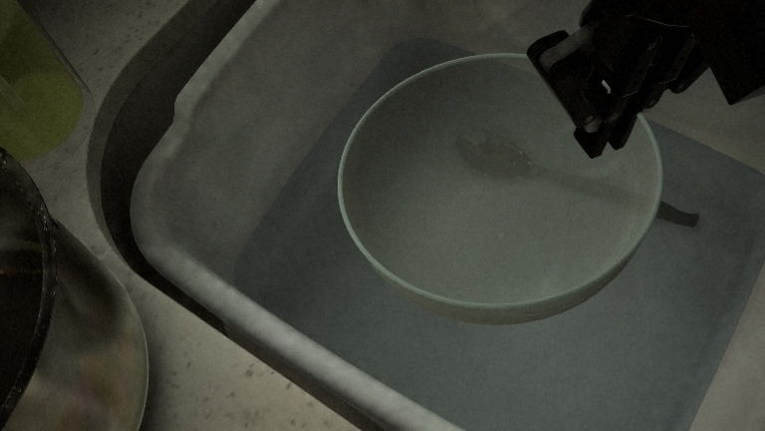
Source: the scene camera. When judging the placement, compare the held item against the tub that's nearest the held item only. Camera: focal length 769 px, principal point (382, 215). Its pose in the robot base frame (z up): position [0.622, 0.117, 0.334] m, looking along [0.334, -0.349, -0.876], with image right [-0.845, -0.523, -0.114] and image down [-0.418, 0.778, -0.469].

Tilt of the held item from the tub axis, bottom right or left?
Right
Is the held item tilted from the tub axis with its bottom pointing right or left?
Right
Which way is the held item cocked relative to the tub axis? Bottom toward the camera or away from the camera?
Toward
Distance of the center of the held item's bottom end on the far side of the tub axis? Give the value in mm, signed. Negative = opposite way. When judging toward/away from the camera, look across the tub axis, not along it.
-12.6
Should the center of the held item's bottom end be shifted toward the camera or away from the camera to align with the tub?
Away
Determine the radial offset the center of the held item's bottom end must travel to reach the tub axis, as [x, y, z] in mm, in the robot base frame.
[4.7, -11.7, 0.0]
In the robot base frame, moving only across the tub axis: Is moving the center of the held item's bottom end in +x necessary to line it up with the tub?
Yes
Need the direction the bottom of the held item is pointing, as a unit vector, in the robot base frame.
[-0.10, 0.09, -0.99]
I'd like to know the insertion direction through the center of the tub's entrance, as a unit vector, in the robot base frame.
[0.00, 0.00, -1.00]
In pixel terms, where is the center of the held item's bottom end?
(498, 230)
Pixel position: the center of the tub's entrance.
(499, 230)
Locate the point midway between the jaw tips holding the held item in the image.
(598, 141)
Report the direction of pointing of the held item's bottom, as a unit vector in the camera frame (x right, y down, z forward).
[0.15, 0.57, 0.80]
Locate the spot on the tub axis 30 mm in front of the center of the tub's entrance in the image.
(500, 209)
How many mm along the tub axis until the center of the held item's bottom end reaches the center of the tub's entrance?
25.1 mm
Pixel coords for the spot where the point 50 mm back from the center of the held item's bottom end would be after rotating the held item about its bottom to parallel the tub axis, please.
(499, 191)
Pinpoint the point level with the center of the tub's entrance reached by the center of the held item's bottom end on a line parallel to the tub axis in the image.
(497, 247)
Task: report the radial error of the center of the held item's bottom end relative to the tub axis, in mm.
12.6 mm
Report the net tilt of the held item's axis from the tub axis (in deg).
8°
